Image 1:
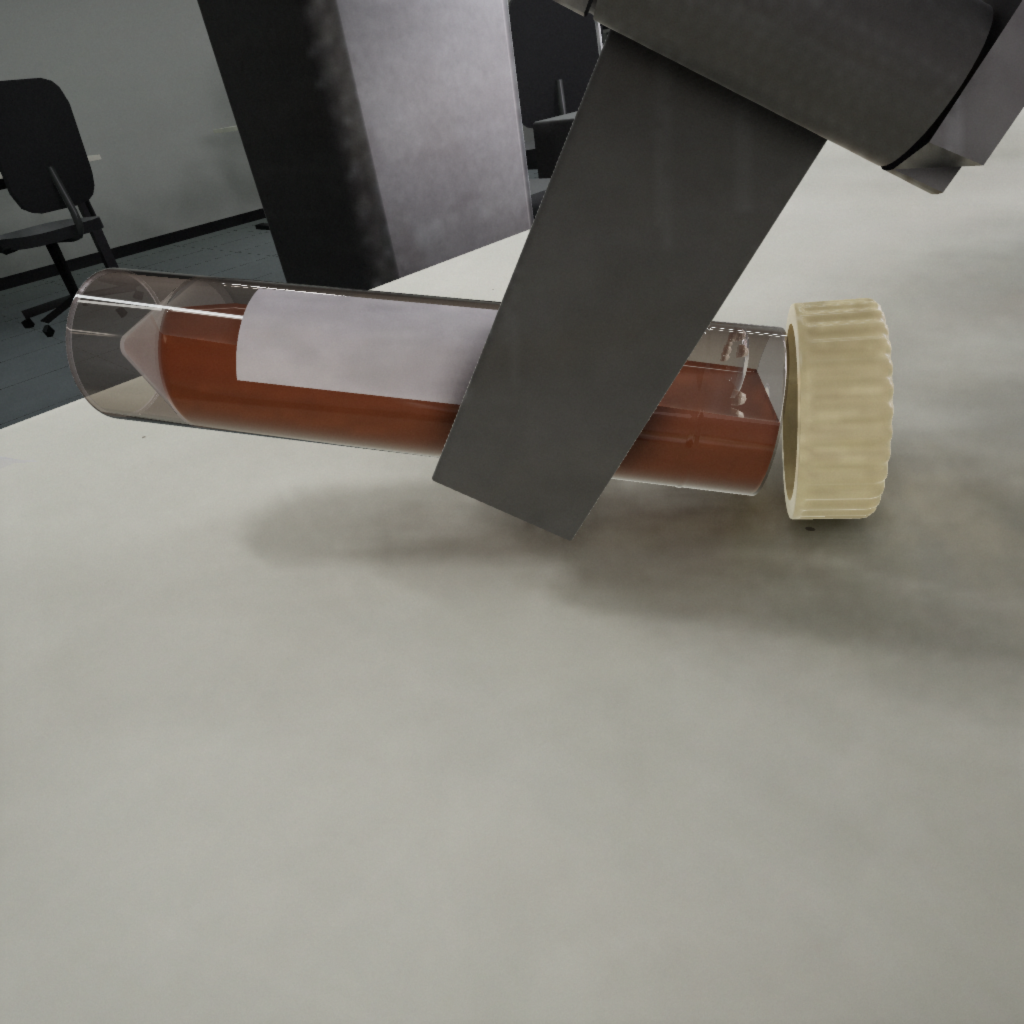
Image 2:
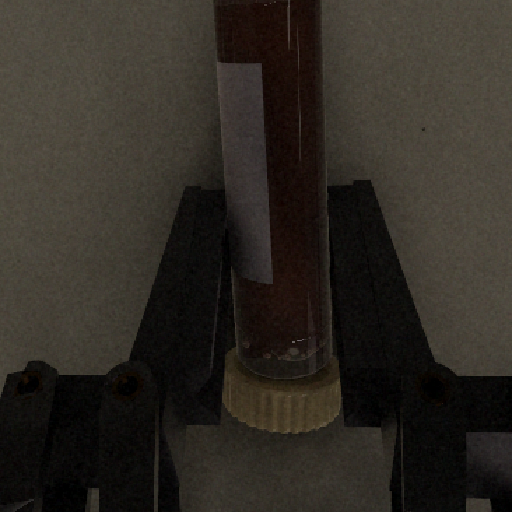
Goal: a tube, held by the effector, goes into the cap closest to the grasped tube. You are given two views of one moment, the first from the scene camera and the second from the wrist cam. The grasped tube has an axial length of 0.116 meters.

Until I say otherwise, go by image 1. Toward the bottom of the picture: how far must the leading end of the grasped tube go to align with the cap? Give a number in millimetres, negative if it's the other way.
0
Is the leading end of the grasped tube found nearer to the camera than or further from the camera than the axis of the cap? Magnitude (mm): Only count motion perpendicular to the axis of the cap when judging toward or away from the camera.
0 mm
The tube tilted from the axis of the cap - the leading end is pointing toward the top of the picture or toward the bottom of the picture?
down
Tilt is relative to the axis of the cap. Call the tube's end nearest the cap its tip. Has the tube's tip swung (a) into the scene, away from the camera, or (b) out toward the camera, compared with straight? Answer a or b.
a
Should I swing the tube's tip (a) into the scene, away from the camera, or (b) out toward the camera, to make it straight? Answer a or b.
b
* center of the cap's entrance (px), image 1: (790, 413)
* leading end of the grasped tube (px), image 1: (764, 413)
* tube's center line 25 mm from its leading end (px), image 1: (612, 396)
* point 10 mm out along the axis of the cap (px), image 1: (725, 415)
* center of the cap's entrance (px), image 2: (282, 362)
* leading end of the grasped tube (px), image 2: (284, 349)
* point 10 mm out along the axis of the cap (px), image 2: (283, 328)
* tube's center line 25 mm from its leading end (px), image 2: (280, 271)
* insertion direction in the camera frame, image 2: [-0.03, 1.00, 0.04]
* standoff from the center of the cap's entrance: 4 mm
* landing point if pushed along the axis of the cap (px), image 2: (283, 363)
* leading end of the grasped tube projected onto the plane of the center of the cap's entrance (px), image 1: (789, 412)
